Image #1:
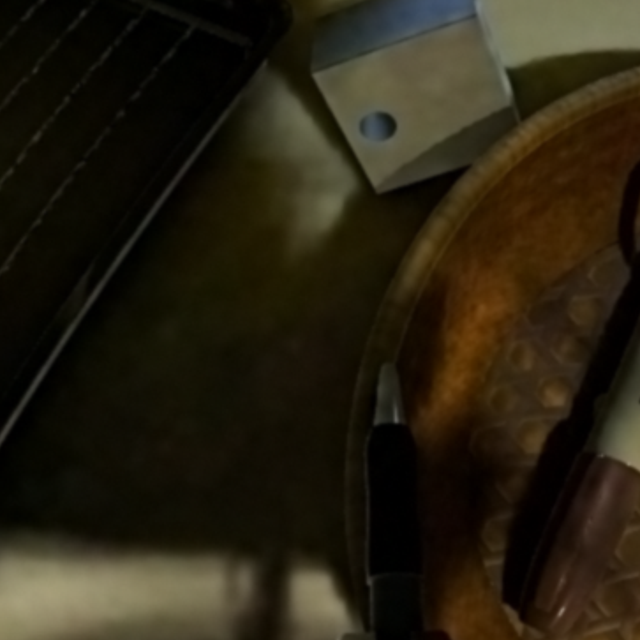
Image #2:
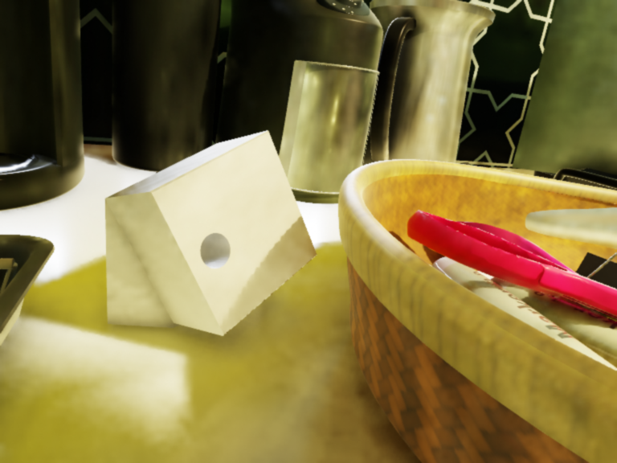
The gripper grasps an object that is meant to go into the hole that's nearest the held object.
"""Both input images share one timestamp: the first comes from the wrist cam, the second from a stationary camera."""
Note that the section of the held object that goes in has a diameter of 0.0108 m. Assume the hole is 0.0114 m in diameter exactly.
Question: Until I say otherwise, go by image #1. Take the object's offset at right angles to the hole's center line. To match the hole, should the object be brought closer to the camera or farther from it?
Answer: Farther
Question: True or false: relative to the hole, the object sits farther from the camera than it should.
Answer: False
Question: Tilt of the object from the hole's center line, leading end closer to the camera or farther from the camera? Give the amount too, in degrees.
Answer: closer, 6°
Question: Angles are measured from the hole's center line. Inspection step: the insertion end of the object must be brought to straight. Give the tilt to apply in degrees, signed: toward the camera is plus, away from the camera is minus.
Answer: -6°
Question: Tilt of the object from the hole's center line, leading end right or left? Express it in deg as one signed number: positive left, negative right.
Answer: -1
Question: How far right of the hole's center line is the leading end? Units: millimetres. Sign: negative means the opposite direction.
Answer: 0.4
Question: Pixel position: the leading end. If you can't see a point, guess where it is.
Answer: (388, 365)
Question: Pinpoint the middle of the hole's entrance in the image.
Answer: (378, 126)
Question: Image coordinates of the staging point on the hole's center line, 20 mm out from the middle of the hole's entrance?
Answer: (379, 168)
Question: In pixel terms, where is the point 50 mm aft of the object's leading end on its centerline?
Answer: (395, 589)
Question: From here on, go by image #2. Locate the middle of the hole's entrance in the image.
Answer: (215, 250)
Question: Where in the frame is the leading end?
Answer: (527, 221)
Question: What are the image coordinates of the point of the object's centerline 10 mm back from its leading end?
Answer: (594, 226)
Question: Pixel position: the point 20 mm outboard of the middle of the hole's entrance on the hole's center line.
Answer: (255, 252)
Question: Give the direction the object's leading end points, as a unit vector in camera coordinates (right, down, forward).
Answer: [-0.71, -0.10, 0.70]
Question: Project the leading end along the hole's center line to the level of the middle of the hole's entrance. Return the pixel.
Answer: (214, 228)
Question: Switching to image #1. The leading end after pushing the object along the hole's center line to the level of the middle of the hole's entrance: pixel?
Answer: (378, 107)
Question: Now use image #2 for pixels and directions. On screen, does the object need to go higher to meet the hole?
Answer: No
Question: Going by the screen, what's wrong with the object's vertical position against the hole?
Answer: It's high
